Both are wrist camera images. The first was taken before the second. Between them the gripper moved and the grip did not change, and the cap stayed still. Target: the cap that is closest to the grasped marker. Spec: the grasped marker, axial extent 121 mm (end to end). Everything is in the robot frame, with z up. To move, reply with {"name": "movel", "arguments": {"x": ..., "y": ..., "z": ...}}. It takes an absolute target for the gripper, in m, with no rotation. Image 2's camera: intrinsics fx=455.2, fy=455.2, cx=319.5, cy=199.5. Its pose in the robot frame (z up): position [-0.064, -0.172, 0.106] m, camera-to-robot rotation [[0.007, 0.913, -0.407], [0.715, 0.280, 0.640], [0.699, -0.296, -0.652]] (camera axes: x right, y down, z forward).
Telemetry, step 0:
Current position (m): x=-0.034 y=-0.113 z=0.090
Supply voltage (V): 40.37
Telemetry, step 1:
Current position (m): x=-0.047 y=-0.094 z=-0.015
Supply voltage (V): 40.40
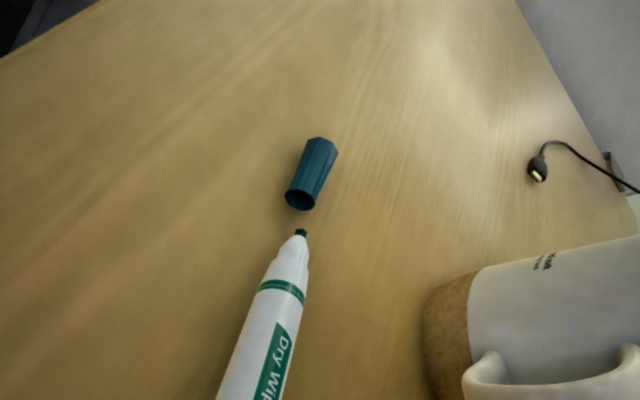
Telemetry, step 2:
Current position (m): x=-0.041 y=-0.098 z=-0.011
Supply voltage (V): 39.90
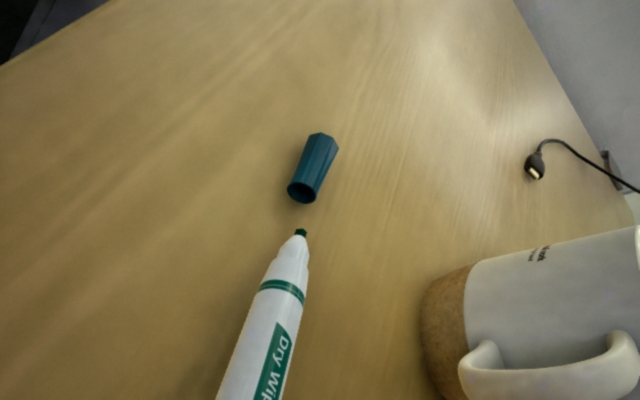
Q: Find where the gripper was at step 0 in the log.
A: x=-0.034 y=-0.113 z=0.090
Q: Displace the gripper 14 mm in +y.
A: {"name": "movel", "arguments": {"x": -0.041, "y": -0.084, "z": -0.011}}
